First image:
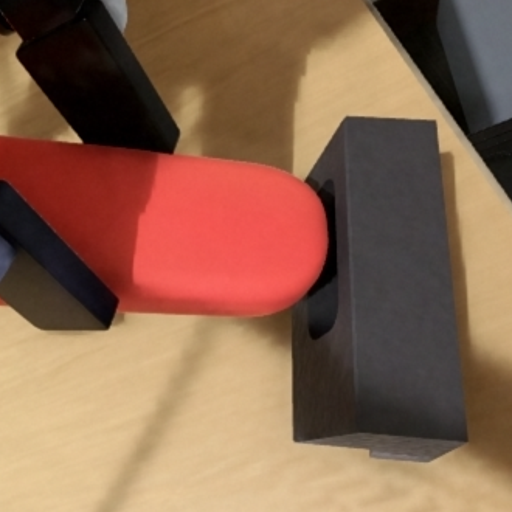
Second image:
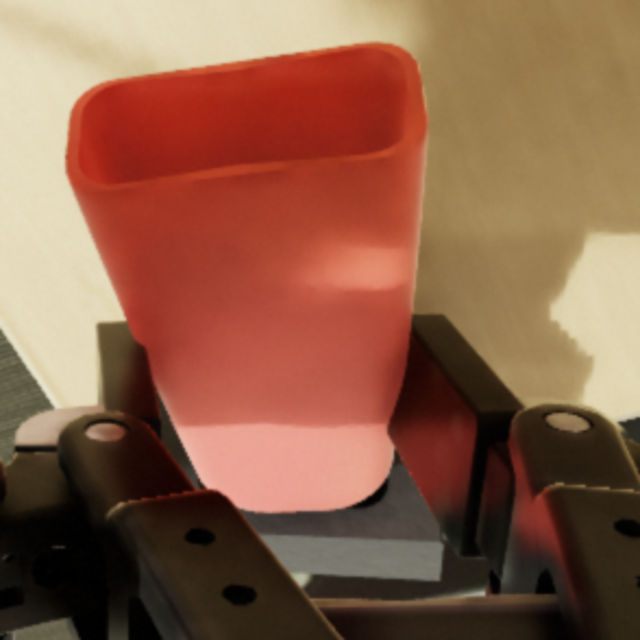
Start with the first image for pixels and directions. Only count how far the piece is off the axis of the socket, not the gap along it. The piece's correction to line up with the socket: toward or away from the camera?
Away
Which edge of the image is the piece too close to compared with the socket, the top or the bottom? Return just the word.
top
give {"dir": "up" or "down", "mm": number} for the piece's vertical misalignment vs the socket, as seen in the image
{"dir": "up", "mm": 3}
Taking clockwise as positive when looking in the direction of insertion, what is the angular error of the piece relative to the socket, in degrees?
-5°
